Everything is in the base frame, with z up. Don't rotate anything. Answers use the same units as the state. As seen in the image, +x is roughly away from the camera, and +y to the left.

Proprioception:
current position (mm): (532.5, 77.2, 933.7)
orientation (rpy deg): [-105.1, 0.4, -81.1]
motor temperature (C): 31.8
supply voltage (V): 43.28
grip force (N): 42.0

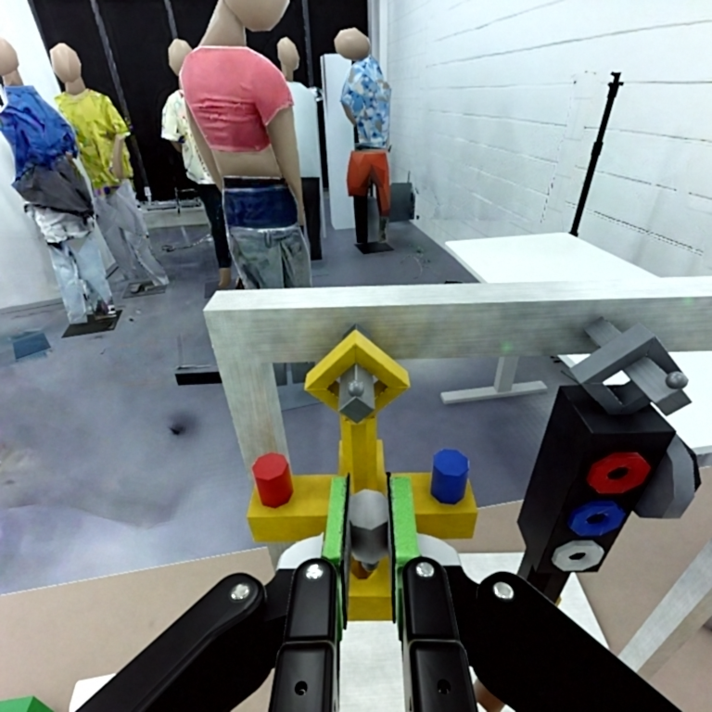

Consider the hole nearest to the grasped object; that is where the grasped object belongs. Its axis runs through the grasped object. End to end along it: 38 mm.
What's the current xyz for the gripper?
(532.5, 77.2, 933.7)
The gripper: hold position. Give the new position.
(532.5, 77.2, 933.7)
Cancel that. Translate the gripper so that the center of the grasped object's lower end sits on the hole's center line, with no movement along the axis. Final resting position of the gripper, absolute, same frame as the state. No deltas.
(534.6, 80.9, 933.7)
